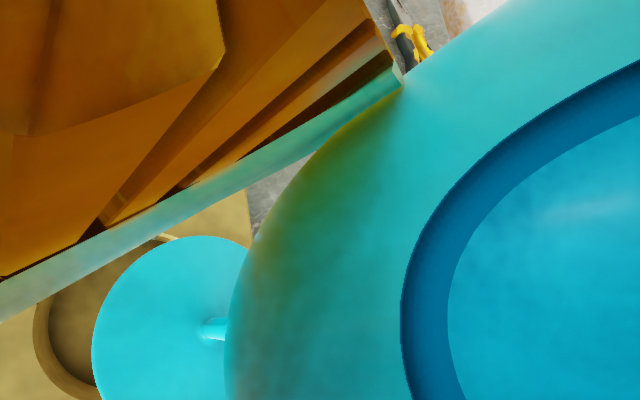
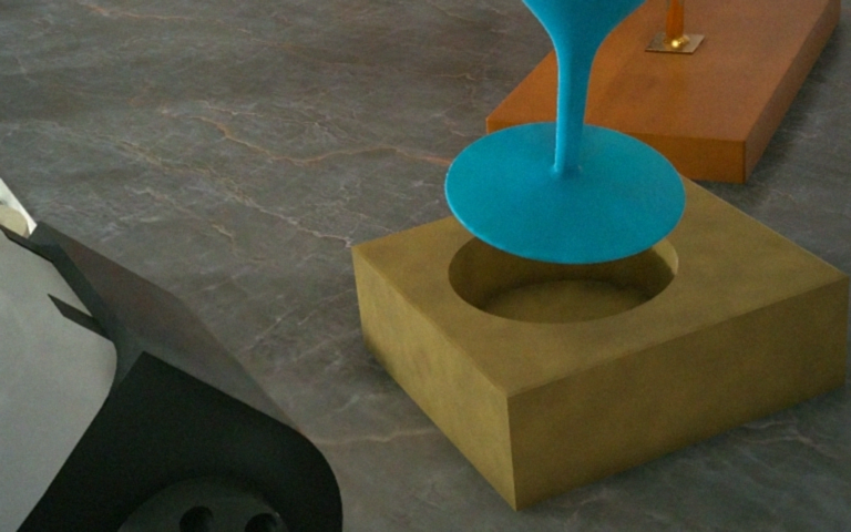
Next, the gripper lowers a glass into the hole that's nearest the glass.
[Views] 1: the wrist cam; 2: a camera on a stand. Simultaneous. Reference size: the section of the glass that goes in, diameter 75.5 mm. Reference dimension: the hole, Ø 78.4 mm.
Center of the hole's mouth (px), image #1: (138, 312)
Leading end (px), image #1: (203, 327)
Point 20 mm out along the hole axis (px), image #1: (138, 314)
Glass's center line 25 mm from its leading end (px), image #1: (230, 329)
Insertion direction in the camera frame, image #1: [-0.47, 0.24, 0.85]
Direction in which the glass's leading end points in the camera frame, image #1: [-0.63, 0.27, 0.73]
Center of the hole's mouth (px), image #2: (562, 264)
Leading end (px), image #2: (564, 190)
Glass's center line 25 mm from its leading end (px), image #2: (570, 124)
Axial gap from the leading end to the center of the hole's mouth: 39.7 mm
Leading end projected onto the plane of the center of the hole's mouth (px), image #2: (571, 299)
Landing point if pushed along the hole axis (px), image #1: (190, 321)
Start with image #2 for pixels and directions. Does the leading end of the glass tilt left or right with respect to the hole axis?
Left
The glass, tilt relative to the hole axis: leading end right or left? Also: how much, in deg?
6° left
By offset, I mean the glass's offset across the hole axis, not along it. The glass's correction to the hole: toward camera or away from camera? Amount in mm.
Away from camera, 24.5 mm.
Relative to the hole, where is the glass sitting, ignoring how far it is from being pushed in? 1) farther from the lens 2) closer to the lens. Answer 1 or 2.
2
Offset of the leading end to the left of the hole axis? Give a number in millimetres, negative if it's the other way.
-2.3
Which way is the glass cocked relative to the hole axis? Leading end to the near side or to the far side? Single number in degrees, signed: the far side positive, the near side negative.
10
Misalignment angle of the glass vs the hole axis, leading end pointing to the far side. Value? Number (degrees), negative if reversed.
10
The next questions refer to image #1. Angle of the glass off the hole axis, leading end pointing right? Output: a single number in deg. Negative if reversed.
-11
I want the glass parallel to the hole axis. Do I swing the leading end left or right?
Right
